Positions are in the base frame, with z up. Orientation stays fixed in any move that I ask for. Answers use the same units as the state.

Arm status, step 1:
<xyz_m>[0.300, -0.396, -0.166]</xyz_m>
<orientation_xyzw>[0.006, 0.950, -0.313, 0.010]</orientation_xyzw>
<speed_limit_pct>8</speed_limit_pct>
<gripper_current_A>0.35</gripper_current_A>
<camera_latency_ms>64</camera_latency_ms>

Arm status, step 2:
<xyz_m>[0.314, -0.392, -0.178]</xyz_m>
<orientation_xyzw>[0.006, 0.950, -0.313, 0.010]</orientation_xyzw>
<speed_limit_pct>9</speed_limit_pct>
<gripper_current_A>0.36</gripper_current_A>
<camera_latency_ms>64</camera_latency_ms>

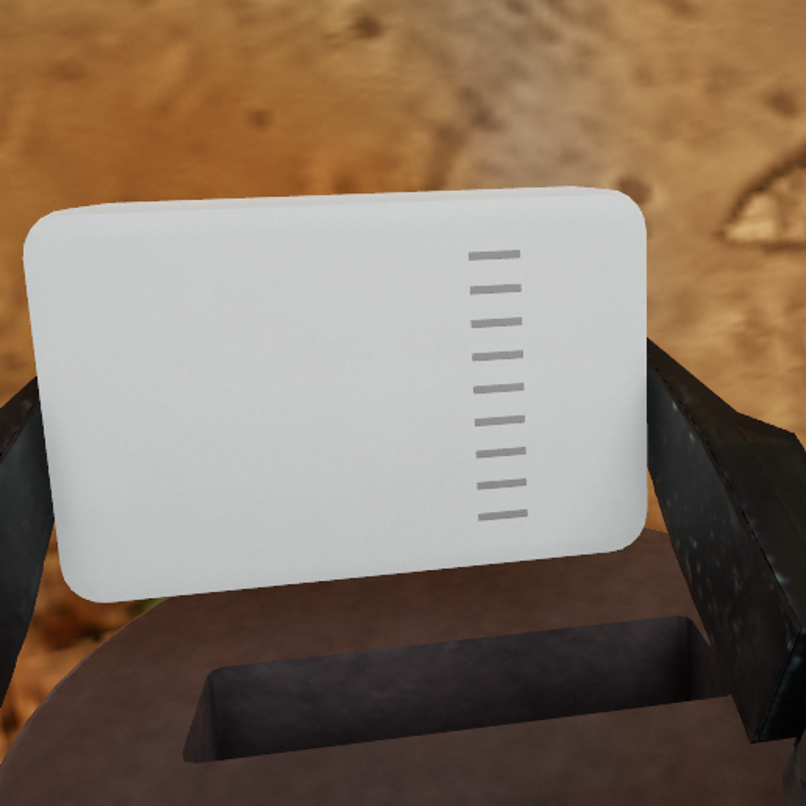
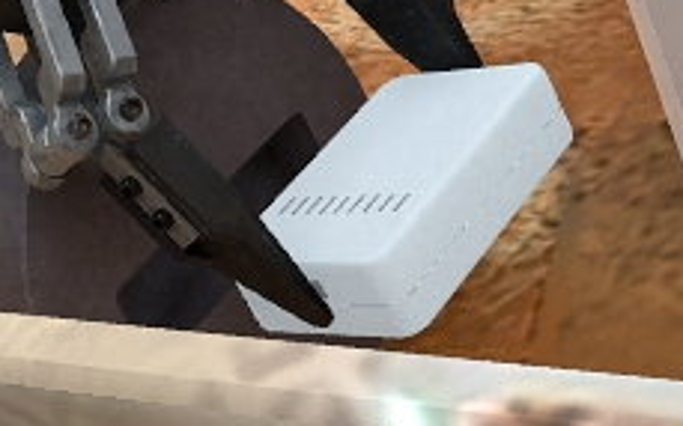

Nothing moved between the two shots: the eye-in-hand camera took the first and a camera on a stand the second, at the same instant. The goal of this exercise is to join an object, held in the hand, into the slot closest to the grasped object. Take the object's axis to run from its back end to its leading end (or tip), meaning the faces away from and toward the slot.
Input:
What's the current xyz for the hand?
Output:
[0.314, -0.392, -0.178]
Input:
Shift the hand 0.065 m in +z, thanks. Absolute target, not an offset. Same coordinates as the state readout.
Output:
[0.314, -0.392, -0.113]
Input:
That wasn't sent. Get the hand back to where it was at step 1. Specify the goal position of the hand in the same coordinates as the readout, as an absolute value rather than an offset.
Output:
[0.300, -0.396, -0.166]
